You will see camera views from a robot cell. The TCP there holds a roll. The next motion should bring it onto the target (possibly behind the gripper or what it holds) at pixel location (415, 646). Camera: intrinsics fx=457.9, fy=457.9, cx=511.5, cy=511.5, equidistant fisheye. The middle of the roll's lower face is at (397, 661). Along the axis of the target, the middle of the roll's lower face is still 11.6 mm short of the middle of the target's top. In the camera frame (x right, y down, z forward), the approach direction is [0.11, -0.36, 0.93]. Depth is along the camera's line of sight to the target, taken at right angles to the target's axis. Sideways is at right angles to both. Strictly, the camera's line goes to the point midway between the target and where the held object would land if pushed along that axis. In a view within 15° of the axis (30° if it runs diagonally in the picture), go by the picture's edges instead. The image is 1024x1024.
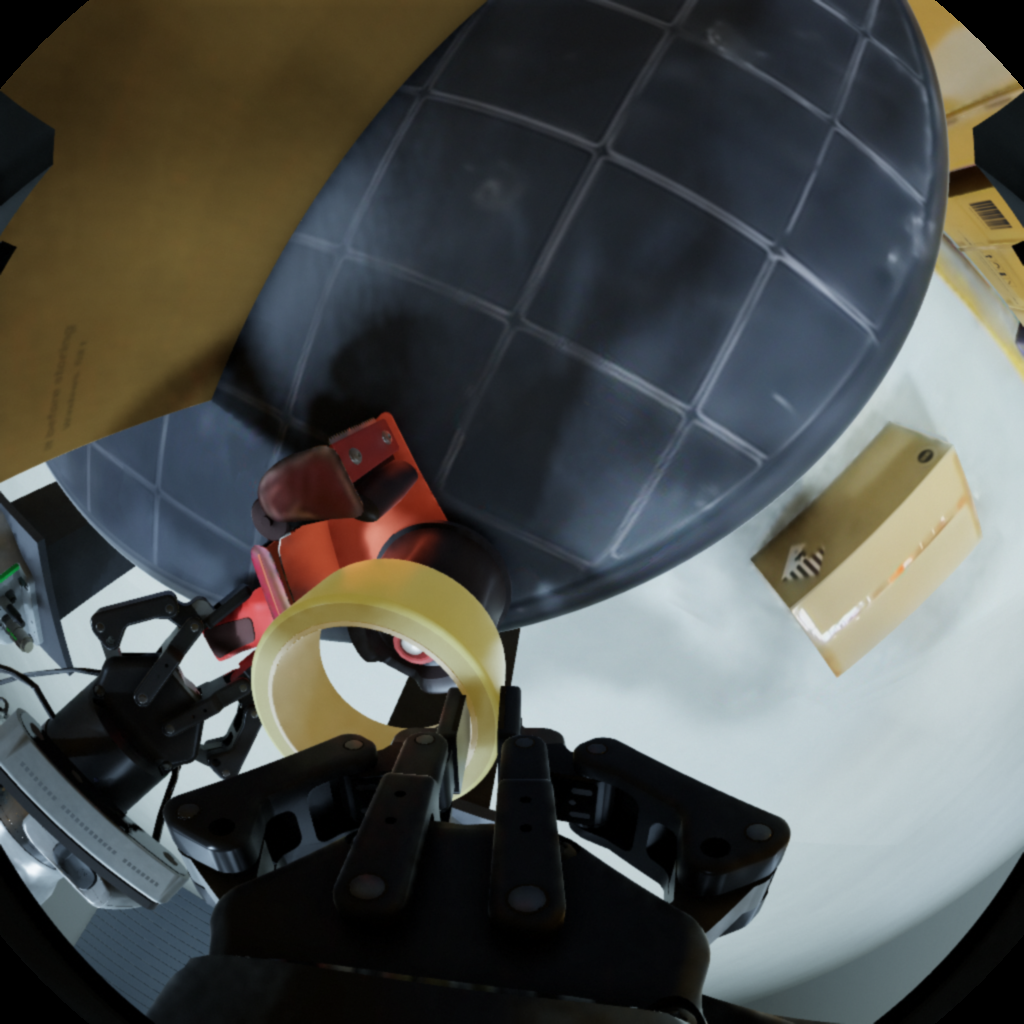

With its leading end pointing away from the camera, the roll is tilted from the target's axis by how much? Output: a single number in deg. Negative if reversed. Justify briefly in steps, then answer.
Leading end at (397, 661)
30 mm back along its center line: (380, 695)
If it were straight, that would be at (374, 706)
The difference has a component of 10.5 px toward the camera
At about 1.53 px/mm, that's 10.5 / 1.53 = 6.9 mm
Its back end leans asin(6.9 / 30) = 13° that way, so its leading end points away from the camera
Answer: 13
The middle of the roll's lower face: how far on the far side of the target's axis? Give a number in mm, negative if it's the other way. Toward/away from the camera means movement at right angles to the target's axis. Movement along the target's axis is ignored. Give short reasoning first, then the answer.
Leading end at (397, 661), target at (415, 646)
Gap along the axis ≈ 11.6 mm
Pushed straight on, it lands at (404, 645)
Its miss has a component of 3.7 px away from the camera
Scale that way ≈ 1.53 px/mm
Offset = 3.7 / 1.53 = 2.4 mm
Answer: 2.4
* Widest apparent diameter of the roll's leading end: 212 px
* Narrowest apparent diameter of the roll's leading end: 178 px
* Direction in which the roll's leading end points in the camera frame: [0.01, -0.16, 0.99]
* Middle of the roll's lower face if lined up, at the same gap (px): (407, 662)
